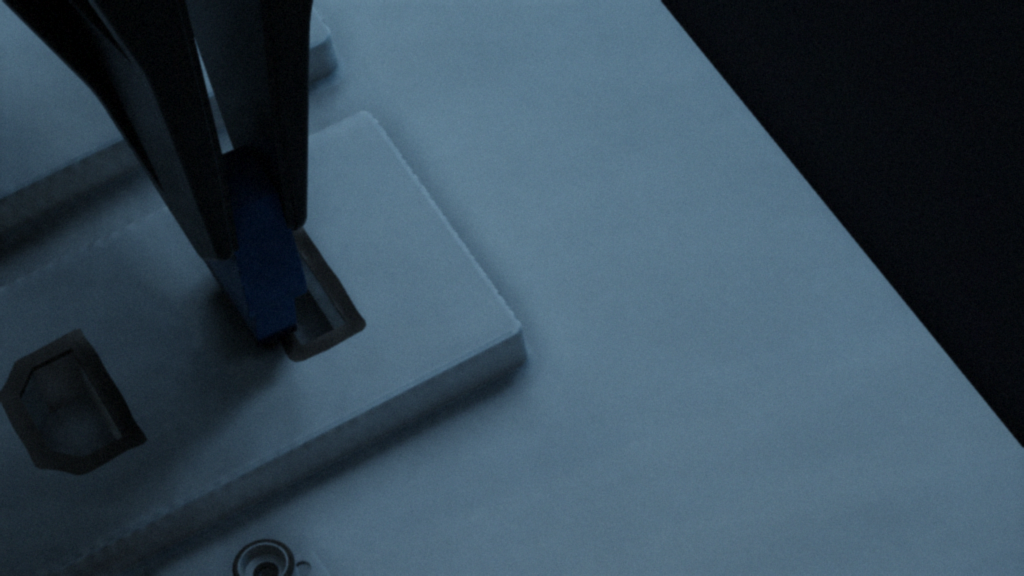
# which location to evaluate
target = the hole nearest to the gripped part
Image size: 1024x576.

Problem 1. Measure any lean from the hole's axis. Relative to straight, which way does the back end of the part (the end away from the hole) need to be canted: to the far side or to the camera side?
Far side
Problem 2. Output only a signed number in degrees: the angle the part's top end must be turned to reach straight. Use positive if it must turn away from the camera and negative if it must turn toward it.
2
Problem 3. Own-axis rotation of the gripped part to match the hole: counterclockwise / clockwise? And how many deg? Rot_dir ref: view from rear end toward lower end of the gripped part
0°
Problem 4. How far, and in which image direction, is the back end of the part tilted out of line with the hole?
7° to the right
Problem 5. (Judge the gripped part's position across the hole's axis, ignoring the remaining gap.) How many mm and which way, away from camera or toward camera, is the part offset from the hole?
0.7 mm toward the camera.
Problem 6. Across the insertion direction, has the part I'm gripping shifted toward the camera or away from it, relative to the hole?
It has shifted toward the camera.
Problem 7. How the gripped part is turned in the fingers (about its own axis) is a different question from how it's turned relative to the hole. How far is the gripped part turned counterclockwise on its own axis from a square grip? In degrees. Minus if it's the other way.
-1
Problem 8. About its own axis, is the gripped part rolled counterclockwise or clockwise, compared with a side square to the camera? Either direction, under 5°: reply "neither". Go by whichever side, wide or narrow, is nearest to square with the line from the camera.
counterclockwise
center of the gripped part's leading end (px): (249, 293)
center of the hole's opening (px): (294, 289)
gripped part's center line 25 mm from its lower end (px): (238, 185)
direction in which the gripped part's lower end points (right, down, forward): [0.00, 0.60, 0.80]
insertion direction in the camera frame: [0.12, 0.60, 0.79]
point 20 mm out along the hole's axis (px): (270, 204)
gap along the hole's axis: 0.29 cm
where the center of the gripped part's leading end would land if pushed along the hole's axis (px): (252, 305)
